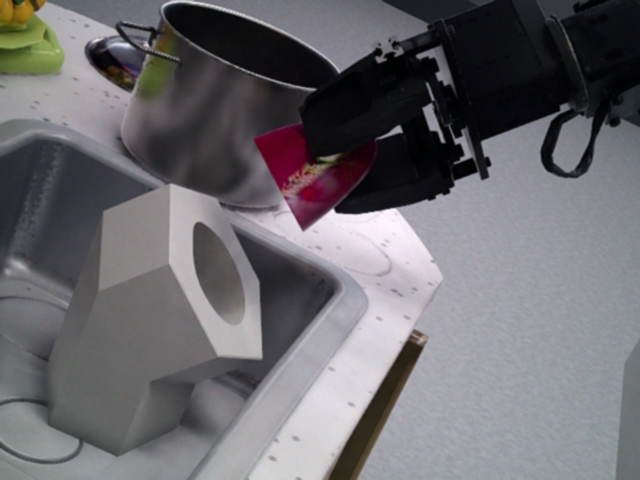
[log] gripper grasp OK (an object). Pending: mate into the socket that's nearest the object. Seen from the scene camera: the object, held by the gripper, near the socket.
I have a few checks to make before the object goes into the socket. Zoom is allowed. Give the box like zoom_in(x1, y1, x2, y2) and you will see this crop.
zoom_in(140, 10, 460, 330)
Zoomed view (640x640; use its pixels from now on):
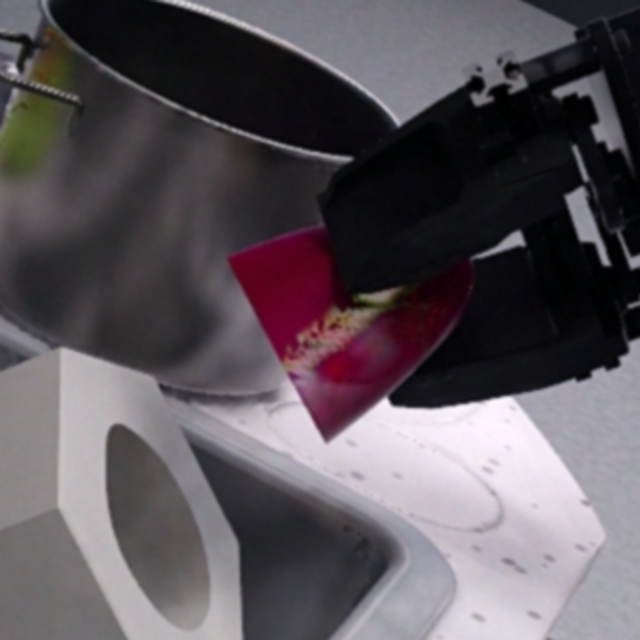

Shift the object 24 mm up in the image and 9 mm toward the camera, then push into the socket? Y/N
No. That move goes the wrong way. Tilt the object's rear end 7° down in the image and 18° toward the camera, pivoting on its leading end. Shift the object 24 mm down in the image and 9 mm toward the camera. Then push it straight in.
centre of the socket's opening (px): (156, 526)
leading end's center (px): (276, 351)
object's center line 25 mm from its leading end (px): (384, 293)
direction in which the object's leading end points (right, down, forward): [-0.88, 0.47, 0.00]
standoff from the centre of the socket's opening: 35 mm
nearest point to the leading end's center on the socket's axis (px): (307, 468)
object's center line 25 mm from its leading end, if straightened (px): (385, 307)
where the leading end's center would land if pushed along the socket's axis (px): (129, 410)
